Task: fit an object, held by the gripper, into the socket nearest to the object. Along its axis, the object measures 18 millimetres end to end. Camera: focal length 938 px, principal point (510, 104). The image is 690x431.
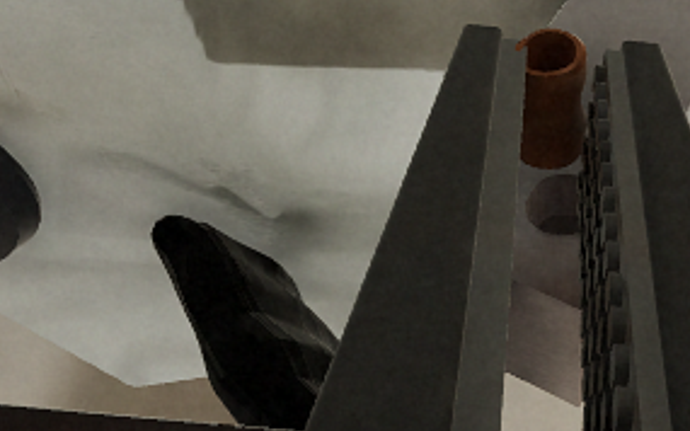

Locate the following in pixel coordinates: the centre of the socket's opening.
(564, 204)
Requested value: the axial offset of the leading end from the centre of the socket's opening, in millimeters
15
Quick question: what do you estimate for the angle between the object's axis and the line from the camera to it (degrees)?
38
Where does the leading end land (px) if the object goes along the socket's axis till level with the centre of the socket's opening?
(553, 215)
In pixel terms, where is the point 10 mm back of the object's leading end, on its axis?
(550, 95)
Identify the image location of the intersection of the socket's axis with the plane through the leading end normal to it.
(564, 136)
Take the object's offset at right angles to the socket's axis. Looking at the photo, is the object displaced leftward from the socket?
Yes
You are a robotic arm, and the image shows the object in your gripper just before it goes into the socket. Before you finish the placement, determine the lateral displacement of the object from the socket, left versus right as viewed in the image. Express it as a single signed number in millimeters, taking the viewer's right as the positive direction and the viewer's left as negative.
-2 mm
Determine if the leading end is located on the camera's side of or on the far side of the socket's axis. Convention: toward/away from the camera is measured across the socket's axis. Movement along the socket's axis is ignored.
camera's side
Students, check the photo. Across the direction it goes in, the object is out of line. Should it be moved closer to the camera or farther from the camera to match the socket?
Farther
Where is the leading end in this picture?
(551, 148)
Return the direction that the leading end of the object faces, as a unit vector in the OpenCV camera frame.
[0.04, 0.65, 0.76]
